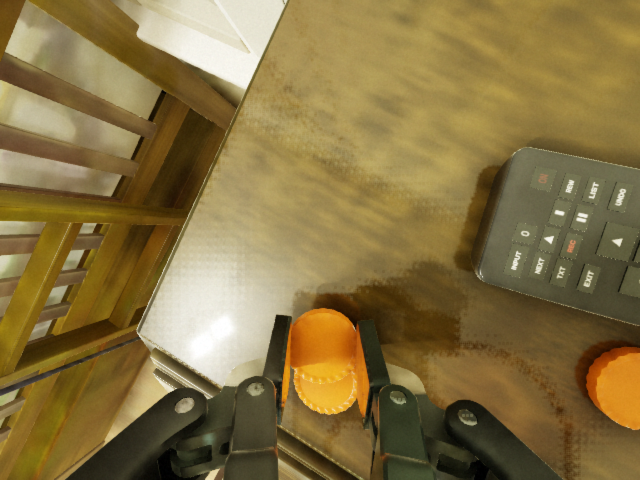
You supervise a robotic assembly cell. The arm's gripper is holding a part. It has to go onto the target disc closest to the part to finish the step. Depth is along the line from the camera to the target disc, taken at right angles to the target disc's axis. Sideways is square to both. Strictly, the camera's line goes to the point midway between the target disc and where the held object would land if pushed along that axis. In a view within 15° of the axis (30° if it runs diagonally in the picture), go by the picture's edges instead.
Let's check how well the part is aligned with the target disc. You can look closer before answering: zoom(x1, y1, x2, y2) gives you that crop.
zoom(180, 150, 480, 450)
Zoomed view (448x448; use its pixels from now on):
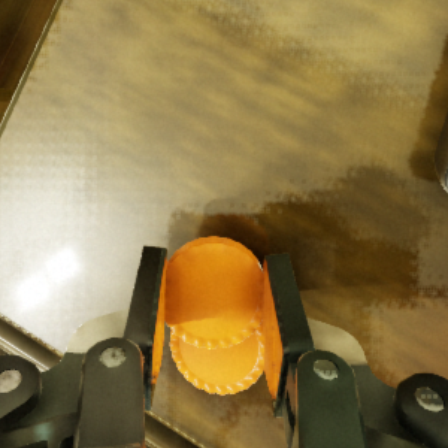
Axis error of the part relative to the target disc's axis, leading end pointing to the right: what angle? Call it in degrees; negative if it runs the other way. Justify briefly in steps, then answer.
Leading end at x=213, y=287
10 mm back along its center line: x=213, y=301
If it were straight, that would be at x=207, y=300
The difference has a component of 6.9 px to the right
At about 3.58 px/mm, that's 6.9 / 3.58 = 1.9 mm
Its rear end leans asin(1.9 / 10) = 11° that way, so its leading end points to the left
=> -11
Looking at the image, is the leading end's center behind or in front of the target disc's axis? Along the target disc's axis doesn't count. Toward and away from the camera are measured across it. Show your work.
Leading end at x=213, y=287, target disc at x=217, y=346
Gap along the axis ≈ 6.3 mm
Pushed straight on, it lands at x=216, y=279
Its miss has a component of 60.1 px toward the viewer
Scale that way ≈ 3.02 px/mm
Offset = 60.1 / 3.02 = 19.9 mm
=> in front
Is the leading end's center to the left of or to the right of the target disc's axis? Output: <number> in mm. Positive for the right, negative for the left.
-8.0
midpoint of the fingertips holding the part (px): x=213, y=278
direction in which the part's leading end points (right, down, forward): [0.00, -0.09, 1.00]
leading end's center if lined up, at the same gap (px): x=214, y=356
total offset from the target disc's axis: 21.5 mm
